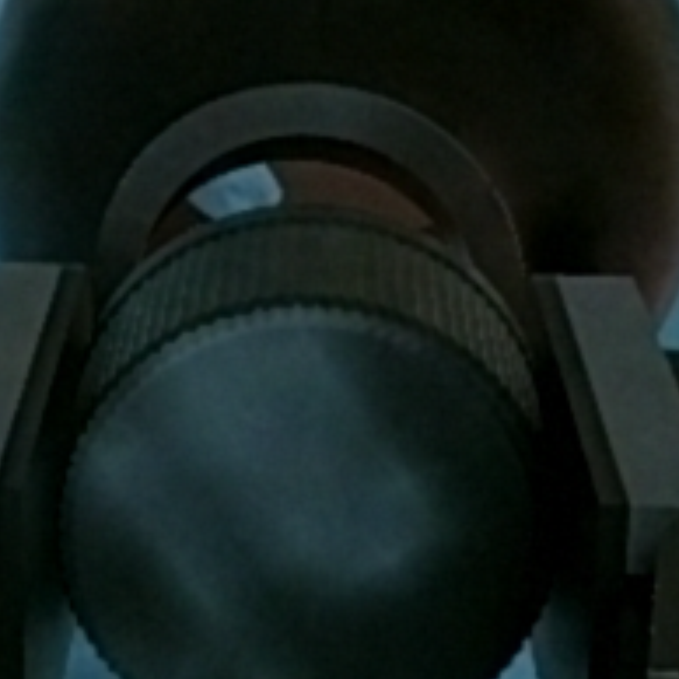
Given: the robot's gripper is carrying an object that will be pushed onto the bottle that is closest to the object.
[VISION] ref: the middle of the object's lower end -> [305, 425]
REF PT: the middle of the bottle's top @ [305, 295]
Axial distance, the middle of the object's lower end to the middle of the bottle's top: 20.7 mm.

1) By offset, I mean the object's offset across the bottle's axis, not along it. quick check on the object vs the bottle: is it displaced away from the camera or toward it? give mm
away from the camera, 1 mm
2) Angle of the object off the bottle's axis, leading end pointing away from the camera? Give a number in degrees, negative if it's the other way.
1
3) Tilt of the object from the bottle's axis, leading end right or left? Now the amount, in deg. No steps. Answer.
Left, 4 degrees
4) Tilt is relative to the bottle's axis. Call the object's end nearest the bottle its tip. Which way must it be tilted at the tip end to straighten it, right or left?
right
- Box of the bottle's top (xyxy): [92, 87, 524, 493]
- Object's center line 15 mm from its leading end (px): [304, 523]
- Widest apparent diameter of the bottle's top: 437 px
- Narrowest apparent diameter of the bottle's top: 406 px
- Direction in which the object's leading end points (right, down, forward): [0.06, -0.29, 0.96]
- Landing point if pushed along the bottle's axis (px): [327, 315]
